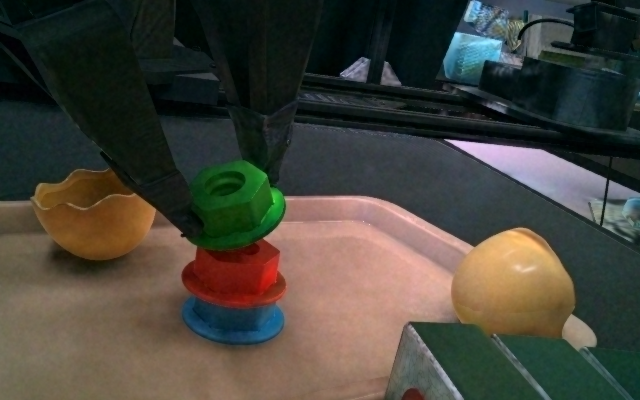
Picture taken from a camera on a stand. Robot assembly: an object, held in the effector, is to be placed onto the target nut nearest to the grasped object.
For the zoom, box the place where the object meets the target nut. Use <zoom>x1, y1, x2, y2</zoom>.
<zoom>150, 150, 310, 310</zoom>
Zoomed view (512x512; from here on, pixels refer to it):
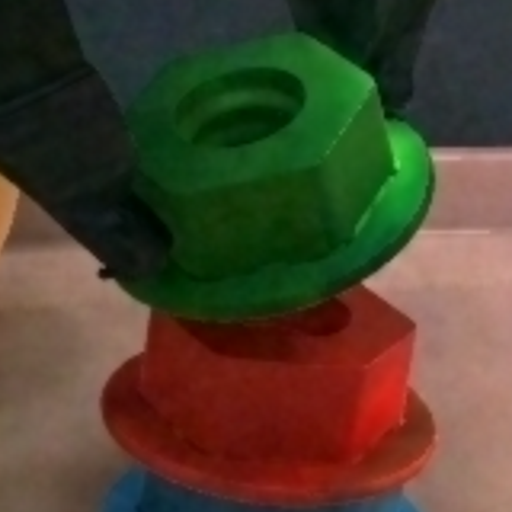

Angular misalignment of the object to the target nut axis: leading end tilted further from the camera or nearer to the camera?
Further

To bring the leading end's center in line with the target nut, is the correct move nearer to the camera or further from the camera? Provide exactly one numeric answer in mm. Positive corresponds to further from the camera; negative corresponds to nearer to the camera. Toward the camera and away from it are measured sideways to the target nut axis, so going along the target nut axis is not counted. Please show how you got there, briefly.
Leading end at (269, 210), target nut at (286, 308)
Gap along the axis ≈ 8.4 mm
Pushed straight on, it lands at (258, 286)
Its miss has a component of 17.2 px further from the camera
Scale that way ≈ 3.94 px/mm
Offset = 17.2 / 3.94 = 4.4 mm
So: -4.4

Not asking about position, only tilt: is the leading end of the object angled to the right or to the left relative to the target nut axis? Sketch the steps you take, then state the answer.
Leading end at (269, 210)
10 mm back along its center line: (246, 132)
If it were straight, that would be at (283, 118)
The difference has a component of 33.4 px to the left
At about 10.21 px/mm, that's 33.4 / 10.21 = 3.3 mm
Its tail end leans asin(3.3 / 10) = 19° that way, so its leading end points to the right
So: Right
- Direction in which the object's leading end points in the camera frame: [0.14, 0.79, 0.60]
